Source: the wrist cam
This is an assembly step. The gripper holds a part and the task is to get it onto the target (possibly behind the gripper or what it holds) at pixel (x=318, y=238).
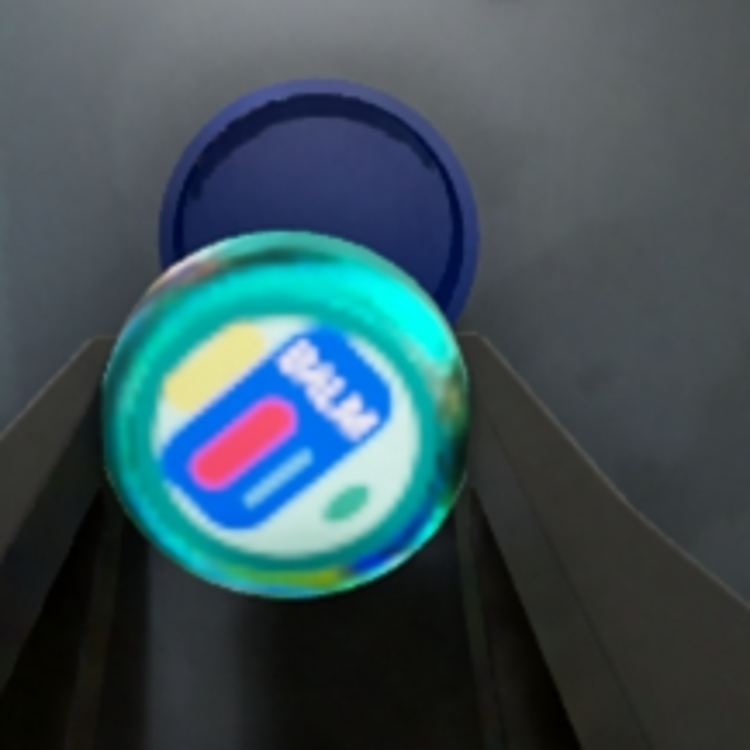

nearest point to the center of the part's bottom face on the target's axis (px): (319, 252)
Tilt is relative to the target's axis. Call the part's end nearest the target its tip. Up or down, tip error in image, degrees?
Up 11°
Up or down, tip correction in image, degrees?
Down 11°
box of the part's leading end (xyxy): [107, 232, 466, 560]
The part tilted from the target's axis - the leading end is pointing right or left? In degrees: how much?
0°
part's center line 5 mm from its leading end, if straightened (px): (285, 420)
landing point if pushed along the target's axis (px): (286, 378)
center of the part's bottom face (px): (286, 401)
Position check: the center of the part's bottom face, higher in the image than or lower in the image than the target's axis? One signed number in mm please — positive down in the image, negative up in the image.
+15
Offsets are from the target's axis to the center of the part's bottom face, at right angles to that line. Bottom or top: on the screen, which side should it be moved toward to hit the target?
top
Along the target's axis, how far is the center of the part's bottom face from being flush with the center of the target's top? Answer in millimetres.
Hard to tell from nearly end-on: roughly 1 to 13 mm. A side view would help.
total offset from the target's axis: 15 mm
